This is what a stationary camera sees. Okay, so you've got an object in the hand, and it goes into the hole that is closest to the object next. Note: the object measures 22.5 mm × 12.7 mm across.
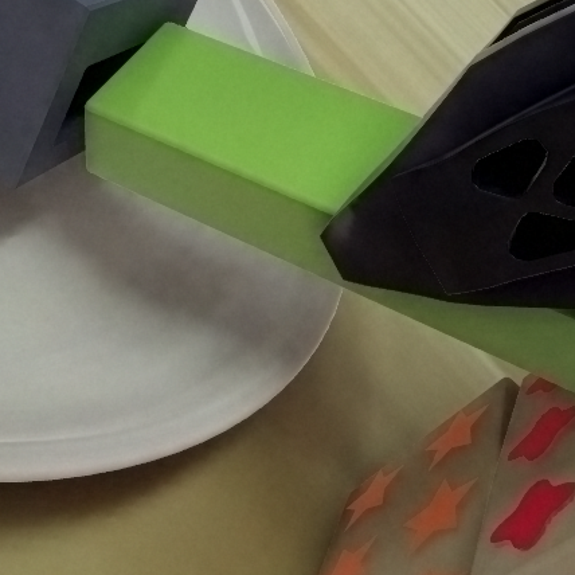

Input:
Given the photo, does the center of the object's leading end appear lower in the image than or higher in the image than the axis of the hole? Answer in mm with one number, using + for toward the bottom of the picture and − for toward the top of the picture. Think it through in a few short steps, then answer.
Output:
Leading end at (126, 93), hole at (112, 87)
Gap along the axis ≈ 2.2 mm
Pushed straight in, it lands at (114, 85)
Its miss has a component of 3.2 px toward the top of the picture
Scale that way ≈ 6.92 px/mm
Offset = 3.2 / 6.92 = 0.5 mm
Answer: -0.5
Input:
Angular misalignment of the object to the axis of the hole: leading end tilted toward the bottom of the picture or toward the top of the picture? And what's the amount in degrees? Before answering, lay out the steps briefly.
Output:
Leading end at (126, 93)
30 mm back along its center line: (316, 172)
If it were straight, that would be at (300, 210)
The difference has a component of 39.7 px toward the top of the picture
At about 7.42 px/mm, that's 39.7 / 7.42 = 5.4 mm
Its back end leans asin(5.4 / 30) = 10° that way, so its leading end points toward the bottom of the picture
Answer: Down, 10 degrees
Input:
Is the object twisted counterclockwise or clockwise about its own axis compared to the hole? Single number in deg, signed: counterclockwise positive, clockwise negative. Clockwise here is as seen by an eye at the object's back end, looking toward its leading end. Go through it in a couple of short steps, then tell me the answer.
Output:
Across its leading end, its midline runs from (82, 138) to (165, 52)
Matched to the hole, that would run from (85, 113) to (162, 75)
So it's rolled about 22° counterclockwise
Answer: +22
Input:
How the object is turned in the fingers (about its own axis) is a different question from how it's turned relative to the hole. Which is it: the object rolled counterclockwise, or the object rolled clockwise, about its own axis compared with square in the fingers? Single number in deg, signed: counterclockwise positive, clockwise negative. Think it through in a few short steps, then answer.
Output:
Across its leading end, its midline runs from (82, 138) to (165, 52)
Square in the fingers, that would run from (85, 112) to (162, 76)
So it's rolled about 22° counterclockwise
Answer: +22
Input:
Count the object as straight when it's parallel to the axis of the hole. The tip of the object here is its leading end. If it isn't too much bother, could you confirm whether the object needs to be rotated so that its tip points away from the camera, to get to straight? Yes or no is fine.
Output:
No
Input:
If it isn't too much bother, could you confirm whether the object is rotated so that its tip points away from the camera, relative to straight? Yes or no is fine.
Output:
Yes
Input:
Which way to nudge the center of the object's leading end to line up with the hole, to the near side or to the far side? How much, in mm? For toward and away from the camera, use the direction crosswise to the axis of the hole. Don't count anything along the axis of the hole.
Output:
Near side, 0.2 mm
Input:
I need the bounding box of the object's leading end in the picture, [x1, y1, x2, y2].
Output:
[81, 18, 166, 171]
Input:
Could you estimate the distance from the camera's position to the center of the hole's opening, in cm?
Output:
14.9 cm
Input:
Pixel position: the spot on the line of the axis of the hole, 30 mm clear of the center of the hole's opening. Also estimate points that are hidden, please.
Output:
(285, 203)
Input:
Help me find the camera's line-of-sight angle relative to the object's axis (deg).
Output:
67 degrees
